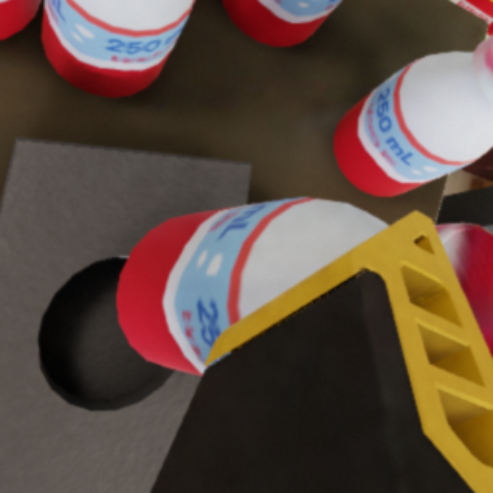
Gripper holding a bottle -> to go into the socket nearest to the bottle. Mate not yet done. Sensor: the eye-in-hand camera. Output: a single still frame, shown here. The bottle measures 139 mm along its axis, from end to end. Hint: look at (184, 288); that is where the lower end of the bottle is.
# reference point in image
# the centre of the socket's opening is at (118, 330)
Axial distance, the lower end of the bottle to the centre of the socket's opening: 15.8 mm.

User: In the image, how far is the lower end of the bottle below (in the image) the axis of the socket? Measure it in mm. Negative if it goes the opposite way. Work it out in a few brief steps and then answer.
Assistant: Leading end at (184, 288), socket at (118, 330)
Gap along the axis ≈ 15.8 mm
Pushed straight in, it lands at (177, 287)
Its miss has a component of 42.5 px toward the top of the picture
Scale that way ≈ 3.16 px/mm
Offset = 42.5 / 3.16 = 13.4 mm
So: -13.4

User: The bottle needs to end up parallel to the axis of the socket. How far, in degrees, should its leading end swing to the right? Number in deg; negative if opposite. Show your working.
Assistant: Leading end at (184, 288)
50 mm back along its center line: (255, 290)
If it were straight, that would be at (215, 290)
The difference has a component of 40.9 px to the right
At about 3.71 px/mm, that's 40.9 / 3.71 = 11.0 mm
Its rear end leans asin(11.0 / 50) = 13° that way, so its leading end points to the left
So: 13

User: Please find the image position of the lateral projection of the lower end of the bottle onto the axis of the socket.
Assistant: (122, 334)
